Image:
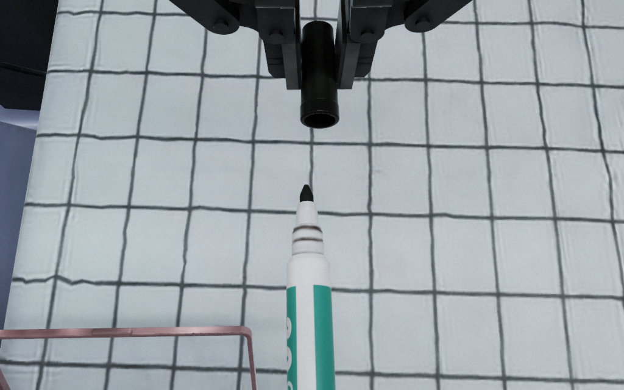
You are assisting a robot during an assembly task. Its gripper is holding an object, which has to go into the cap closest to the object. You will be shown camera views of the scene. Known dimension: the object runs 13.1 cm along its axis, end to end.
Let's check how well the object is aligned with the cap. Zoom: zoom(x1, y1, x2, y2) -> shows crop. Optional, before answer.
zoom(190, 80, 380, 270)
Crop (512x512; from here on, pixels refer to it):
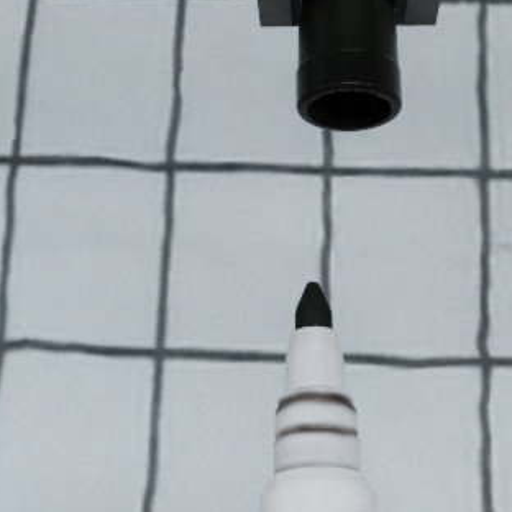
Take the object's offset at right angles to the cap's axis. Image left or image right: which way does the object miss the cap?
Image left
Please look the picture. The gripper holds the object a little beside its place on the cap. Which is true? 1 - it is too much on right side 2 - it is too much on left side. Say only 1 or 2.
2
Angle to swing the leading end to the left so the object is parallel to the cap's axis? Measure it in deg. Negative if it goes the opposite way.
-1
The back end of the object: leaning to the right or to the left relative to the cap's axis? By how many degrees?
1° right
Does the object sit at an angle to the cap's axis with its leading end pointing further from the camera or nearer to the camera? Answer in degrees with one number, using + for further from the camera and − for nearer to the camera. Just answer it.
4
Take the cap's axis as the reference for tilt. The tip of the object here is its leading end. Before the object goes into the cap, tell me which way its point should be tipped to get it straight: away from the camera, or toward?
Toward
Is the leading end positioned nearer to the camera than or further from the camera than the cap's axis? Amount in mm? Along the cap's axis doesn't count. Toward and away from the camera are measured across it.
2.0 mm nearer
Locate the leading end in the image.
[312, 282]
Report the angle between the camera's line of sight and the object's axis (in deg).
67
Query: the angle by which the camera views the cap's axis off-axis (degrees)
64
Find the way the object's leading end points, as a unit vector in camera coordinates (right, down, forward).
[-0.03, -0.93, 0.37]
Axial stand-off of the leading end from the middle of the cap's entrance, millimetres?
28.2 mm
